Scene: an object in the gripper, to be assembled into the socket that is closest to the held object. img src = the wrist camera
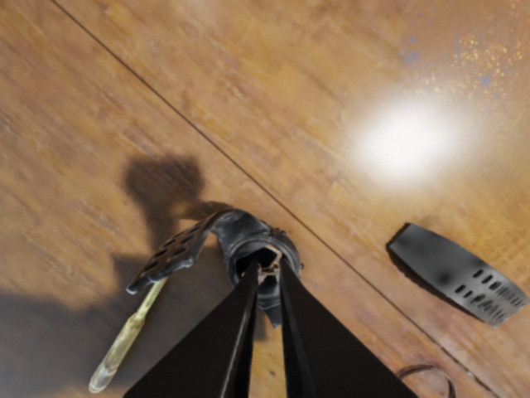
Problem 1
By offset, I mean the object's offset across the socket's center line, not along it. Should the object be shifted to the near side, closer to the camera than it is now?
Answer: No
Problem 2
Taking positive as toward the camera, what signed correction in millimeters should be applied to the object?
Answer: -4 mm
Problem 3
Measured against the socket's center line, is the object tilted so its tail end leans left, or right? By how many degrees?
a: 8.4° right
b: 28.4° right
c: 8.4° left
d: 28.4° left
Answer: a
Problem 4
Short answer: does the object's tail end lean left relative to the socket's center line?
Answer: No
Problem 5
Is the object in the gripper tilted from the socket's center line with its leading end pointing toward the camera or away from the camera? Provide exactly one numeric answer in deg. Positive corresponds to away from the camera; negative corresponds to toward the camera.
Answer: -20.4
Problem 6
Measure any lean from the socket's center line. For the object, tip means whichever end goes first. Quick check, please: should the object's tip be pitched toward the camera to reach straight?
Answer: No
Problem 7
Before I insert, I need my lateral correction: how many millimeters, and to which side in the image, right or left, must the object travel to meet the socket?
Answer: 4 mm, left
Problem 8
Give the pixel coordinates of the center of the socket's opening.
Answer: [261, 270]
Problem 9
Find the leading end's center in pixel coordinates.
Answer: [268, 270]
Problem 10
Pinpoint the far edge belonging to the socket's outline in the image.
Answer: [255, 295]
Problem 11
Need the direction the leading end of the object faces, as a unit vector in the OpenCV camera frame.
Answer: [0.03, -0.53, 0.85]
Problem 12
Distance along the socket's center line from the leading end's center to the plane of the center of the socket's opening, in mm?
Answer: 3 mm
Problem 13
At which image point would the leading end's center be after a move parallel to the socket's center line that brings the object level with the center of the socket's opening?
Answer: [269, 266]
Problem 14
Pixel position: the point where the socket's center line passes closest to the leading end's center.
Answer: [260, 273]
